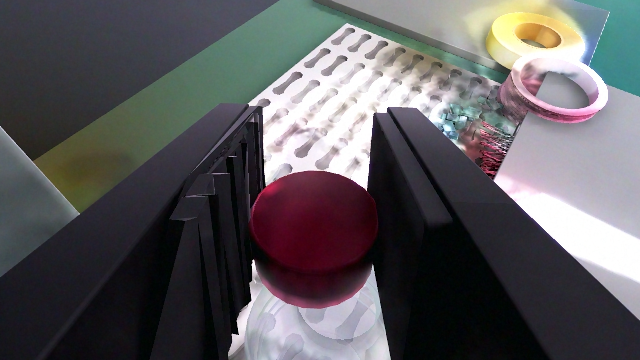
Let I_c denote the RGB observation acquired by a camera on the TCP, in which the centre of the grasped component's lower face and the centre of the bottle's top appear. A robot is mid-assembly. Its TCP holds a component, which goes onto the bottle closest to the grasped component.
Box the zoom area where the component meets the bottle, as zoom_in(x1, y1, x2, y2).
zoom_in(220, 140, 440, 360)
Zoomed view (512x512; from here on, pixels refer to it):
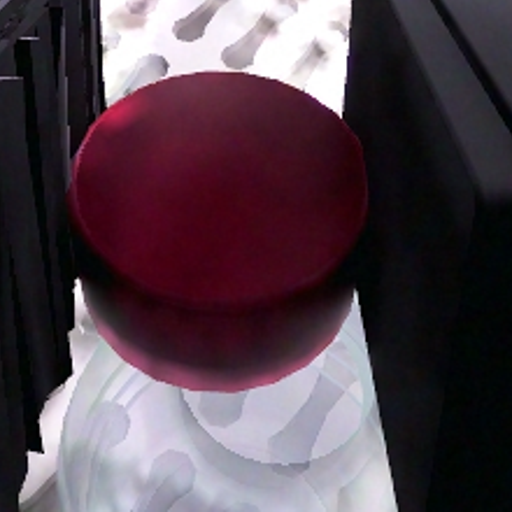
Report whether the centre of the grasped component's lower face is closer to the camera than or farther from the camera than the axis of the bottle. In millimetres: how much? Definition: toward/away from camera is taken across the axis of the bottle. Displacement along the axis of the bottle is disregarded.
Farther, 1.2 mm
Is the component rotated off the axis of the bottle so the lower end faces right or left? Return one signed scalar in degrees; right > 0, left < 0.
1
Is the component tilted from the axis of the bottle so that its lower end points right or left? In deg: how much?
Right, 1 deg
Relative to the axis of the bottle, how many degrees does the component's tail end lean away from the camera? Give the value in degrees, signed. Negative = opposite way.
7
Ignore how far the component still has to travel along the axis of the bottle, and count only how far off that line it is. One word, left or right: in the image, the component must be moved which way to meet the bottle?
right
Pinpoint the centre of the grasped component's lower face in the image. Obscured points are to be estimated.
(218, 266)
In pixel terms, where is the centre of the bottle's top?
(278, 357)
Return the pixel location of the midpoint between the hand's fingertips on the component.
(224, 65)
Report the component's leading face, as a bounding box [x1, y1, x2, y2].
[80, 160, 355, 397]
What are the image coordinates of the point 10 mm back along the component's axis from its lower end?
(220, 201)
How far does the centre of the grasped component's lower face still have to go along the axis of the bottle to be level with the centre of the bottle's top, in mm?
18.3 mm
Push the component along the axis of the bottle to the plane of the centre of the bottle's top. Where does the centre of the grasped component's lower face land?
(216, 338)
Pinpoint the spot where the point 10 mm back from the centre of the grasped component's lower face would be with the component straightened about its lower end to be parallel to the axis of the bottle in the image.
(220, 214)
